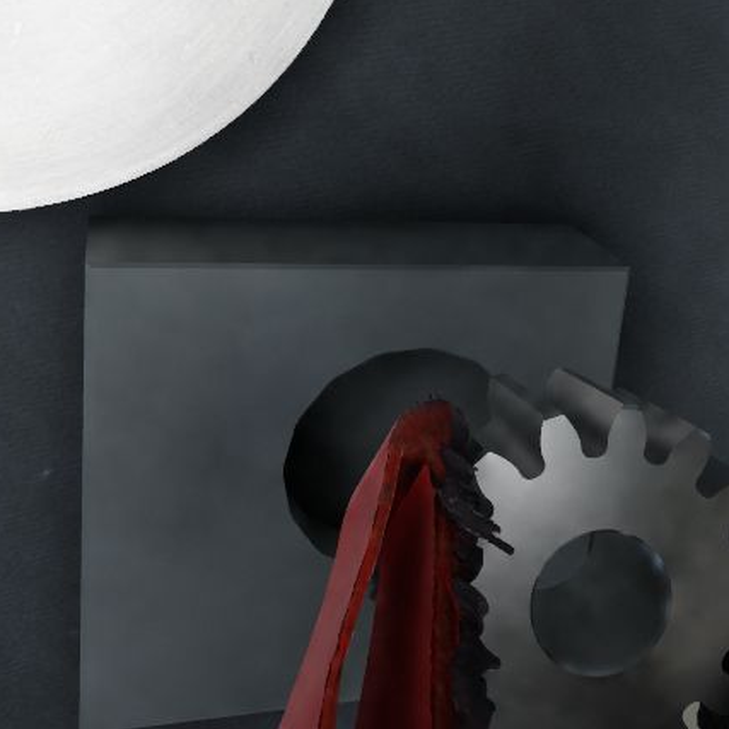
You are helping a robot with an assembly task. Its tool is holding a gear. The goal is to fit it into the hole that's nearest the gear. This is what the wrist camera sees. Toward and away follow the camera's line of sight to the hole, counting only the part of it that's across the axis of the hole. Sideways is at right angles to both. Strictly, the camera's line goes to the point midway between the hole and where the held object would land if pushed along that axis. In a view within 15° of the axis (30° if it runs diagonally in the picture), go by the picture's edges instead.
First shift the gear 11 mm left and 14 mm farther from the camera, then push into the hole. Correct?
Not yet. Tilt the gear's tail end 15.2° farther from the camera, pivoting on its leading end. Then make that move, and slide it straight in.
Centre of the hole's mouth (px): (407, 463)
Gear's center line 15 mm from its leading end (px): (572, 570)
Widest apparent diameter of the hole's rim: 249 px
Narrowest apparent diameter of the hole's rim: 211 px
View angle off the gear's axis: 23.1°
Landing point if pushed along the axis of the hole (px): (427, 369)
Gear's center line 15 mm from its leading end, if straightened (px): (584, 597)
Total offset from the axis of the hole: 18 mm
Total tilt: 15.3°
